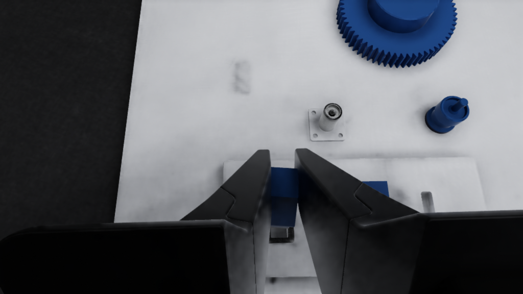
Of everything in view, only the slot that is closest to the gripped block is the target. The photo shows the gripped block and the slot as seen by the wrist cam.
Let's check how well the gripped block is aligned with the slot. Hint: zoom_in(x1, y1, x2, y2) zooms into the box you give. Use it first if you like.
zoom_in(220, 160, 320, 260)
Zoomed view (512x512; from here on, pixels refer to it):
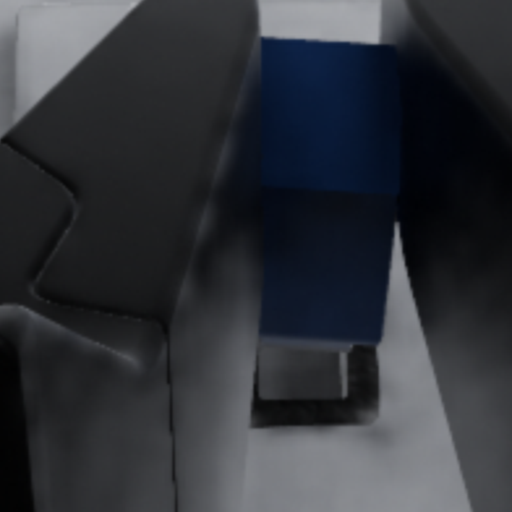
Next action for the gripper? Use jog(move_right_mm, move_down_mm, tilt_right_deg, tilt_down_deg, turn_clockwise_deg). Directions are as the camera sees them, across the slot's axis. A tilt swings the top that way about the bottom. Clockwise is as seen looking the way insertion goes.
jog(-0.1, 2.1, 1, 7, -5)
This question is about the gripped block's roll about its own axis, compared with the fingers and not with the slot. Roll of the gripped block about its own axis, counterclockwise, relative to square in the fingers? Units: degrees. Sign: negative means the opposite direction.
-5.8
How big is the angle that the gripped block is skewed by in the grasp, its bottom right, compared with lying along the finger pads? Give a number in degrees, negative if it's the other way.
0.2
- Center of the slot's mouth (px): x=300, y=281
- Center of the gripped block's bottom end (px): x=311, y=227
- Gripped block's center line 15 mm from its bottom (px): x=319, y=169
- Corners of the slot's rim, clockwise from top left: x=252, y=168, x=340, y=167, x=349, y=399, x=257, y=400
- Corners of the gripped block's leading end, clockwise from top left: x=274, y=110, x=358, y=116, x=350, y=352, x=260, y=346
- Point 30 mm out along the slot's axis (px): x=319, y=231
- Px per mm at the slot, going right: 11.7
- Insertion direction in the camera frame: [0.01, 0.31, 0.95]
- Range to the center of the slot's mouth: 14.3 cm
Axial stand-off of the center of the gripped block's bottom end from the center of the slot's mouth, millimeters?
Hard to tell from nearly end-on: probably 10 to 25 mm. A look from the side would settle it.
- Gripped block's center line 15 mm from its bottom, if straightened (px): x=322, y=195
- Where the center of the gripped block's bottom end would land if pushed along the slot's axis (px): x=300, y=256
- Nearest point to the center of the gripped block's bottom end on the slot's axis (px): x=310, y=256
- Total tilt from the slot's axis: 6.9°
